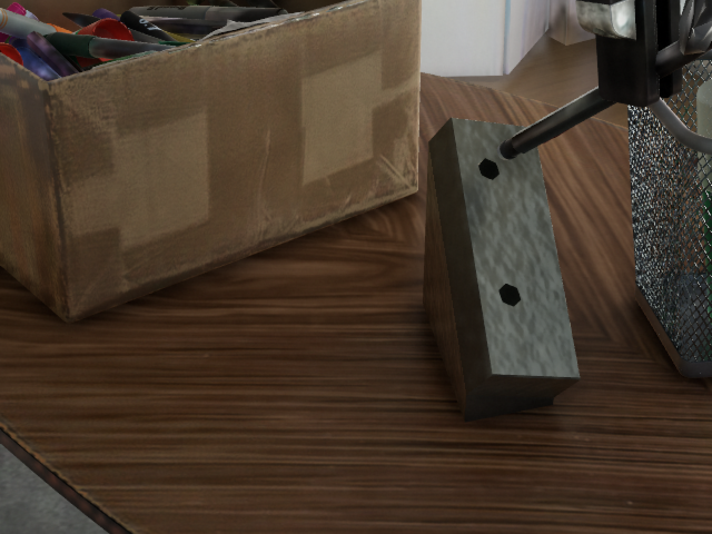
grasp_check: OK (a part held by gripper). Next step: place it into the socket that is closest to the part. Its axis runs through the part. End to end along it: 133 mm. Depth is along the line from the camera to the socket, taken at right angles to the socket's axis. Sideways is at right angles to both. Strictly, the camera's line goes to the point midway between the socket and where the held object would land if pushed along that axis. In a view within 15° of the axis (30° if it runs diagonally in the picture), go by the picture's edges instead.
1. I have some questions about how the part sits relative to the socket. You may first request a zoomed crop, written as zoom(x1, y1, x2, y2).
zoom(430, 100, 550, 220)
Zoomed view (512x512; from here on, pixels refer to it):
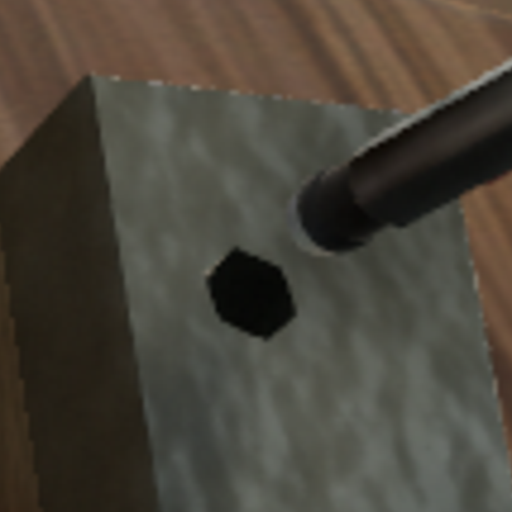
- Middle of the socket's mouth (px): (250,294)
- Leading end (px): (312,224)
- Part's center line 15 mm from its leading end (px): (407,171)
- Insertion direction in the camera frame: [-0.39, 0.41, 0.82]
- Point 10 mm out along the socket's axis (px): (302,242)
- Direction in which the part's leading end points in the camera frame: [-0.47, 0.25, 0.85]
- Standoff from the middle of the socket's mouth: 11 mm
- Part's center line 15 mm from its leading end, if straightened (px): (393,144)
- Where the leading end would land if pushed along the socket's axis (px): (255,281)

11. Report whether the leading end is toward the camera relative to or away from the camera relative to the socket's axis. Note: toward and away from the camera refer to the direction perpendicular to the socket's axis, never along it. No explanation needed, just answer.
Away

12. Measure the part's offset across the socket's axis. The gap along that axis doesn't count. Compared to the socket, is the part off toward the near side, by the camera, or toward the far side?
Toward the far side, 2 mm.

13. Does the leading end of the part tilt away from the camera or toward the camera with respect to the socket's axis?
Away

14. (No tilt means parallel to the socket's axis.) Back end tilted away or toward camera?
toward

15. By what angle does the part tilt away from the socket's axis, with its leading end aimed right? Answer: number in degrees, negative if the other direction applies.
-9.9
